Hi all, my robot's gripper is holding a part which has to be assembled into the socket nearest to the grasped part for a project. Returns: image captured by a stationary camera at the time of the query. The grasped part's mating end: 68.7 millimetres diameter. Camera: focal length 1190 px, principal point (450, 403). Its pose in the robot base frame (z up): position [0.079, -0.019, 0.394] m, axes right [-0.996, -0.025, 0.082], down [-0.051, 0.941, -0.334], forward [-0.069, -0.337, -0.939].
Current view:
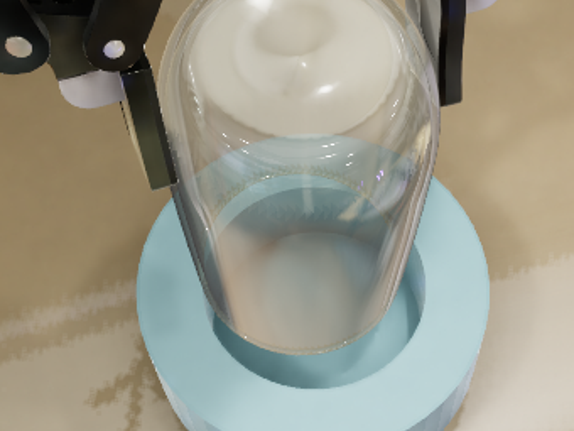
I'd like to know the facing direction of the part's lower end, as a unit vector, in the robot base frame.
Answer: [0.04, -0.03, -1.00]

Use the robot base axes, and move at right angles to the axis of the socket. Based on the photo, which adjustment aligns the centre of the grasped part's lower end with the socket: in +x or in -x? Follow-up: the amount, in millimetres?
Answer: 4.9 mm -x

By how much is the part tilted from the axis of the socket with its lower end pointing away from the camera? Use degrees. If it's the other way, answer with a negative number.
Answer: +2

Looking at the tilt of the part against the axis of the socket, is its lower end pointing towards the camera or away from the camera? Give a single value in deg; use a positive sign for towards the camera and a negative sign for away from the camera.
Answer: -2

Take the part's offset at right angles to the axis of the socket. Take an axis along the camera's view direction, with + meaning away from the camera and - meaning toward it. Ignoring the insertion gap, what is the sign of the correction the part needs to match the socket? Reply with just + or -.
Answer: -

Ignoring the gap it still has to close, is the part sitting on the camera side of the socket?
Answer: No

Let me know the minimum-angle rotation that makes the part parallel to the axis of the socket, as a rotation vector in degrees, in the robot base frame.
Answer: [2, 2, 0]

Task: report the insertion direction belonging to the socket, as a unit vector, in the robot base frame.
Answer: [0.00, 0.00, -1.00]

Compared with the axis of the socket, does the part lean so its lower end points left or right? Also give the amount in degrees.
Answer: 2° left

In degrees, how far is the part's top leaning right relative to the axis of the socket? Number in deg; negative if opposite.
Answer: +2
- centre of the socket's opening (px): (315, 285)
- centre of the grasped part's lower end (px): (301, 261)
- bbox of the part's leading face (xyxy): [198, 170, 401, 355]
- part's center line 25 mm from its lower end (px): (301, 227)
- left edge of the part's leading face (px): (198, 265)
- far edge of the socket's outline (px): (308, 187)
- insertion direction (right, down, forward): [-0.08, 0.33, 0.94]
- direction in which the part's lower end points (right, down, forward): [-0.12, 0.30, 0.95]
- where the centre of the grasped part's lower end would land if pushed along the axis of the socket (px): (301, 265)
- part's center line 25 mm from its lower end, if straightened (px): (298, 224)
